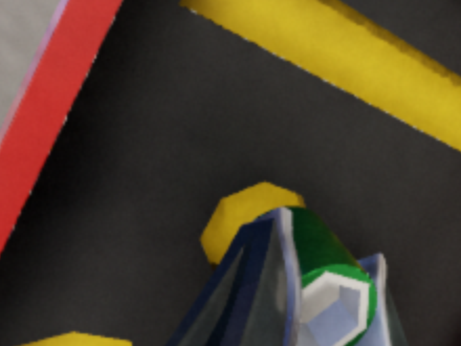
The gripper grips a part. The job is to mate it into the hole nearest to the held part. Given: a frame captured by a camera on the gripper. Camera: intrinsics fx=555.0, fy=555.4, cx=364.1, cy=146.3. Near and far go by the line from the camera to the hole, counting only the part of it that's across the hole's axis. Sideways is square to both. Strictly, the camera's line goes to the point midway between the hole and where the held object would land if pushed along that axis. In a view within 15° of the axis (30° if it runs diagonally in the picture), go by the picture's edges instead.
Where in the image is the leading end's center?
(281, 250)

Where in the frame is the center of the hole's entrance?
(258, 234)

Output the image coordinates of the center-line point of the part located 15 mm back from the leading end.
(306, 290)

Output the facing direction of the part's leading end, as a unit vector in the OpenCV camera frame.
[-0.45, -0.36, 0.82]

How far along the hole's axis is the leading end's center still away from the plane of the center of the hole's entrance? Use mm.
8.1 mm

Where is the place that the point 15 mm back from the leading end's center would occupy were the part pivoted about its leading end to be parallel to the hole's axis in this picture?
(305, 288)

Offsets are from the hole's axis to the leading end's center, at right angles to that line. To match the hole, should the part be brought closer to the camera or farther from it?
Closer
